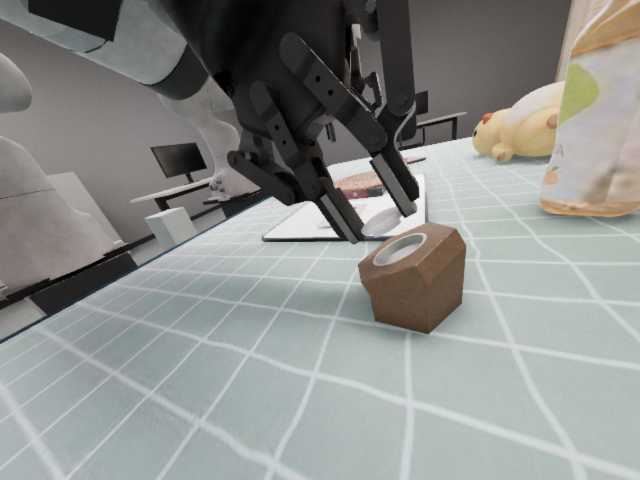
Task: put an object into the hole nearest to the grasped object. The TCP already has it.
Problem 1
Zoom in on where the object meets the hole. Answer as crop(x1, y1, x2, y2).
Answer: crop(340, 180, 450, 290)
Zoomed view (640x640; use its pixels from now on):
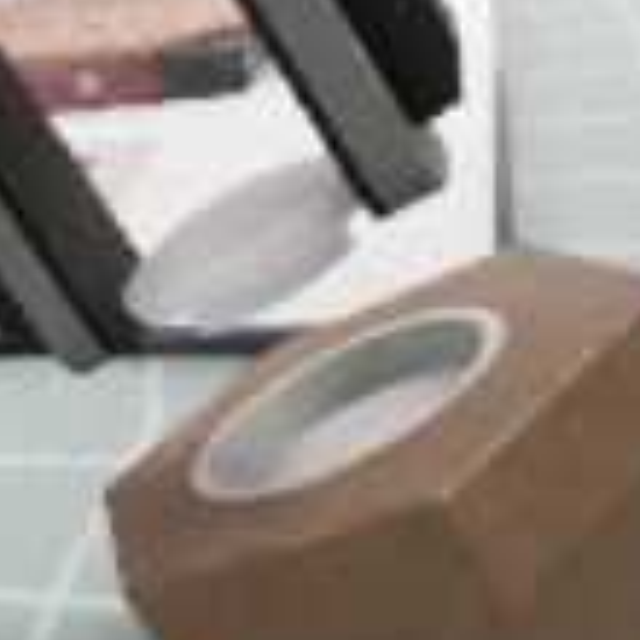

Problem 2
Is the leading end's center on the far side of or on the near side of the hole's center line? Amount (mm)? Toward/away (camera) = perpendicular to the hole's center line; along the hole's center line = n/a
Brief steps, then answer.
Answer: Leading end at [274, 284], hole at [337, 400]
Gap along the axis ≈ 15.9 mm
Pushed straight in, it lands at [349, 403]
Its miss has a component of 8.0 px to the near side
Scale that way ≈ 2.93 px/mm
Offset = 8.0 / 2.93 = 2.7 mm
Final answer: 2.7 mm to the near side

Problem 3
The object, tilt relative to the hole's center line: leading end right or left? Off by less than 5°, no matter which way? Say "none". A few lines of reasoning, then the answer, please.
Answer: Leading end at [274, 284]
10 mm back along its center line: [225, 208]
If it were straight, that would be at [225, 208]
The difference has a component of 0.2 px left
At about 9.58 px/mm, that's 0.2 / 9.58 = 0.0 mm
Its tail end leans asin(0.0 / 10) = 0° that way
Final answer: none
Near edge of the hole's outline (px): [367, 447]
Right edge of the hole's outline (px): [479, 322]
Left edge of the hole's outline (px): [205, 473]
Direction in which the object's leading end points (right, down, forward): [0.56, 0.83, 0.08]
